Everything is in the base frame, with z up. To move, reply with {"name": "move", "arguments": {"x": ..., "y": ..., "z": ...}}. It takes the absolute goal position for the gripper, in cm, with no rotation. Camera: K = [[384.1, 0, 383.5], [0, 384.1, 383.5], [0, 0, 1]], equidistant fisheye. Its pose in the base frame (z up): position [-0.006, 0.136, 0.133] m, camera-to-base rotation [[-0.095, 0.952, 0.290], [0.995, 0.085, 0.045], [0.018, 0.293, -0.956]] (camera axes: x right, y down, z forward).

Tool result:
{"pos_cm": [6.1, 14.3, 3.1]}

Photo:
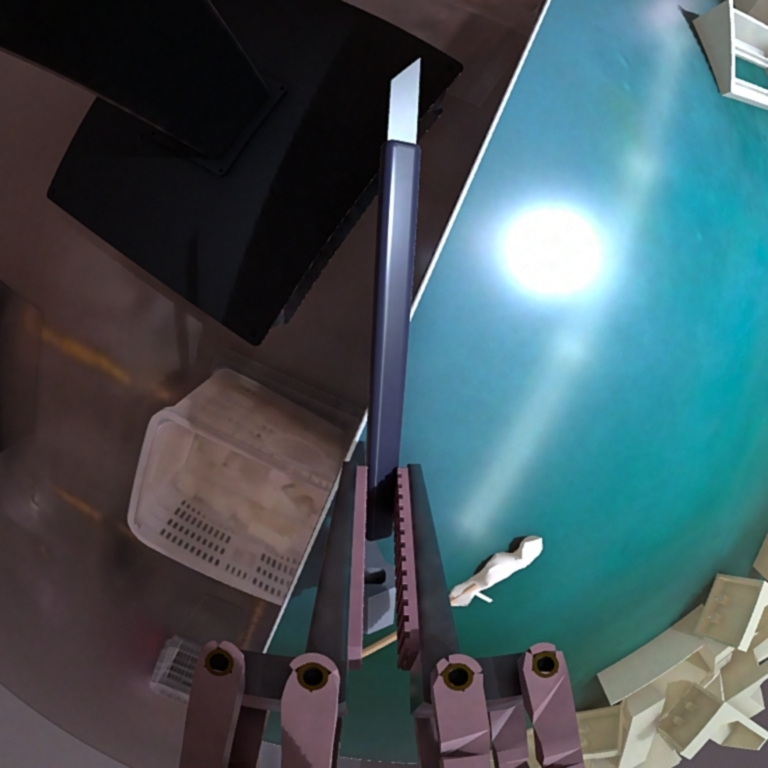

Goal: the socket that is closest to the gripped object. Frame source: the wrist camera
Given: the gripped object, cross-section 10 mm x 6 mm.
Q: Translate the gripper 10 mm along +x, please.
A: {"name": "move", "arguments": {"x": 7.1, "y": 14.3, "z": 3.1}}
